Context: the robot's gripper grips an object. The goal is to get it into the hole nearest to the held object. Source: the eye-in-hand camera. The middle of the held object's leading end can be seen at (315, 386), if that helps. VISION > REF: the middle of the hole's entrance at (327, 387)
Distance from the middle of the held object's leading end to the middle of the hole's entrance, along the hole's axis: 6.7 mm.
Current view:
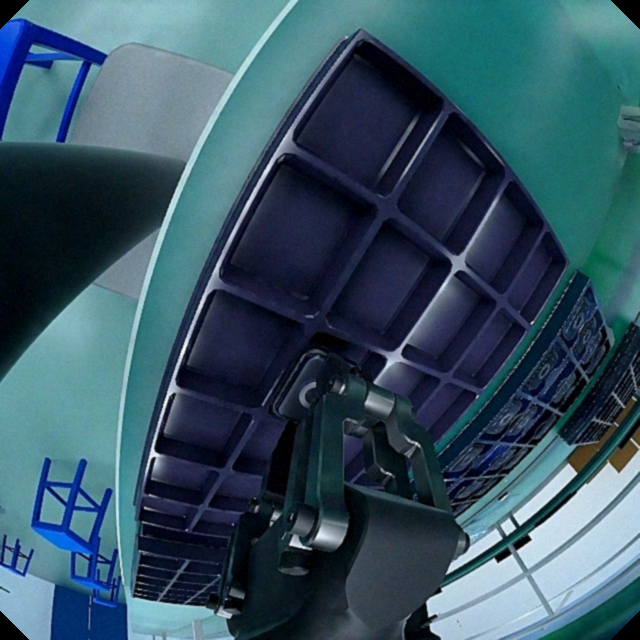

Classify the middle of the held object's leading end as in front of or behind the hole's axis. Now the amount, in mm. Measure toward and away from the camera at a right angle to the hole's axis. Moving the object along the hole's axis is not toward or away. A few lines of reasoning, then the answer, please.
Leading end at (315, 386), hole at (327, 387)
Gap along the axis ≈ 6.7 mm
Pushed straight in, it lands at (312, 379)
Its miss has a component of 12.3 px toward the viewer
Scale that way ≈ 1.17 px/mm
Offset = 12.3 / 1.17 = 10.5 mm
So: in front, 10.5 mm
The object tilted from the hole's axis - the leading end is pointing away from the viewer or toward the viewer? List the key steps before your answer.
Leading end at (315, 386)
10 mm back along its center line: (316, 396)
If it were straight, that would be at (319, 397)
The difference has a component of 2.2 px toward the viewer
At about 1.24 px/mm, that's 2.2 / 1.24 = 1.8 mm
Its rear end leans asin(1.8 / 10) = 10° that way, so its leading end points away from the viewer
So: away
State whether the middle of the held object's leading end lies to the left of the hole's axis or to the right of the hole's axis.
left
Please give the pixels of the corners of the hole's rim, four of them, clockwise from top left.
(316, 328), (390, 358), (335, 429), (264, 413)
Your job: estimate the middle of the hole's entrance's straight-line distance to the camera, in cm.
19.0 cm
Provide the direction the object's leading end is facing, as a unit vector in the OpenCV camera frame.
[-0.07, -0.35, 0.93]
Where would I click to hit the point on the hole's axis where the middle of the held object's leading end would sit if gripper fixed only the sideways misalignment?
(330, 393)
